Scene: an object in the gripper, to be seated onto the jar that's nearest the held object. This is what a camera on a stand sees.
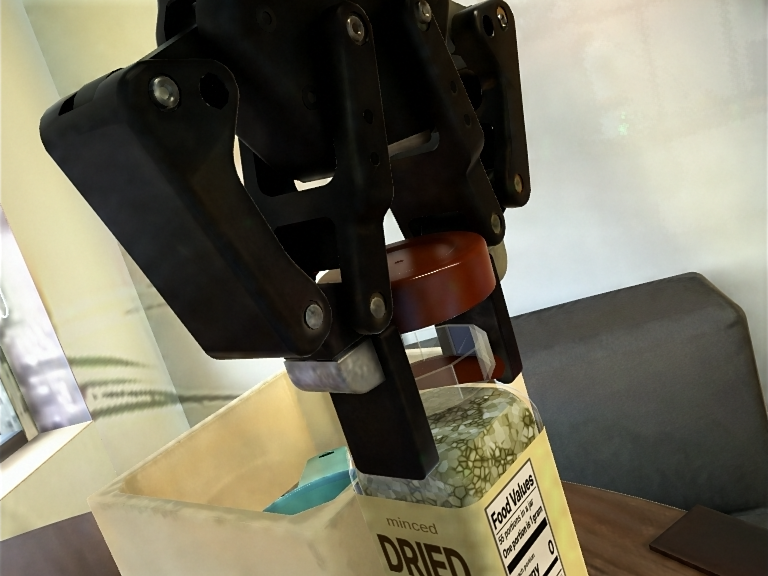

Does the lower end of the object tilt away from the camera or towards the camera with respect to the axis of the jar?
away
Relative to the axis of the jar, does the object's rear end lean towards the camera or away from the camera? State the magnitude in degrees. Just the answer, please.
towards, 3 degrees
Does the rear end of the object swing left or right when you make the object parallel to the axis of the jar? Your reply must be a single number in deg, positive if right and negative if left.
-2
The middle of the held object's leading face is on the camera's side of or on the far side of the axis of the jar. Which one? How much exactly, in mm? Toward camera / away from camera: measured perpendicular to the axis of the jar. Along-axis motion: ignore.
camera's side, 3.0 mm
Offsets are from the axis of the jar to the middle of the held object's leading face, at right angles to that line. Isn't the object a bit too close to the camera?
Yes
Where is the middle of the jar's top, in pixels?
(414,353)
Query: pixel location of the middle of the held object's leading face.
(410,303)
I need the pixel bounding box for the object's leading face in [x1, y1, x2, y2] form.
[327, 271, 496, 341]
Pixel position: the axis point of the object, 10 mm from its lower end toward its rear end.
(400,266)
